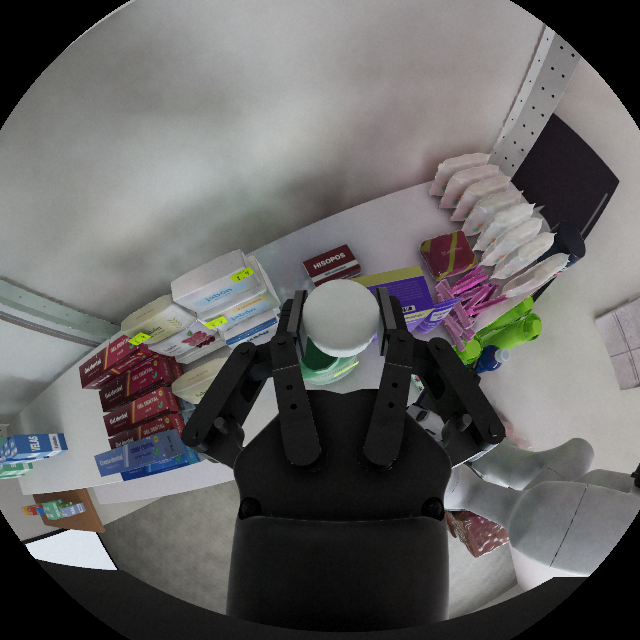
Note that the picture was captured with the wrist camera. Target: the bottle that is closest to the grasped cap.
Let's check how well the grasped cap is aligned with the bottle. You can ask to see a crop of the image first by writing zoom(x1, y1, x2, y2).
zoom(250, 260, 400, 410)
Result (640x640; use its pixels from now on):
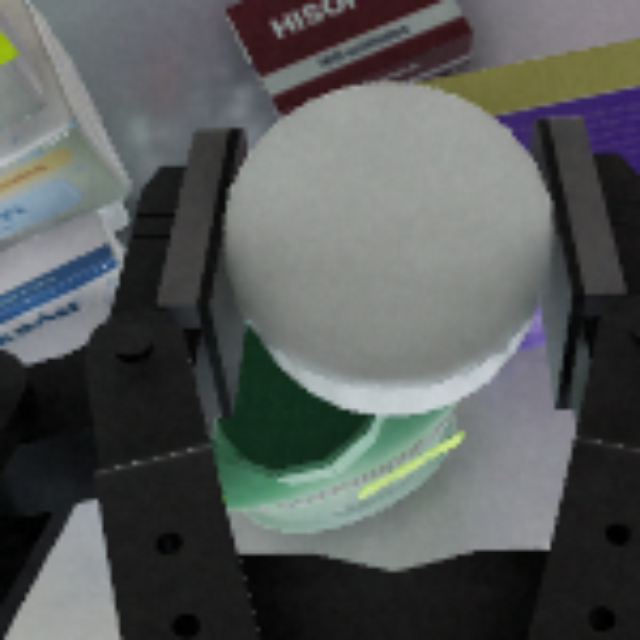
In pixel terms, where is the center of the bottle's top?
[281, 373]
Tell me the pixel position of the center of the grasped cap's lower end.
[391, 282]
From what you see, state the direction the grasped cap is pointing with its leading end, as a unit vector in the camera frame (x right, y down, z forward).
[0.09, 0.21, 0.97]
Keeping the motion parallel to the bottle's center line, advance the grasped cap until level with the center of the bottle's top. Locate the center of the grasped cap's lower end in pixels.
[393, 316]
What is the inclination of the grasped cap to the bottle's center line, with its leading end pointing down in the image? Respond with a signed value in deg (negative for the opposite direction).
-2
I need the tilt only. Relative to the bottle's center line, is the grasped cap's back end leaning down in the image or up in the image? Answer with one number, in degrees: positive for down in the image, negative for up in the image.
2
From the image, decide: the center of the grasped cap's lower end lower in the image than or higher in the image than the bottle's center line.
higher
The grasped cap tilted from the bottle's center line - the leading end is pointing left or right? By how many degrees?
0°
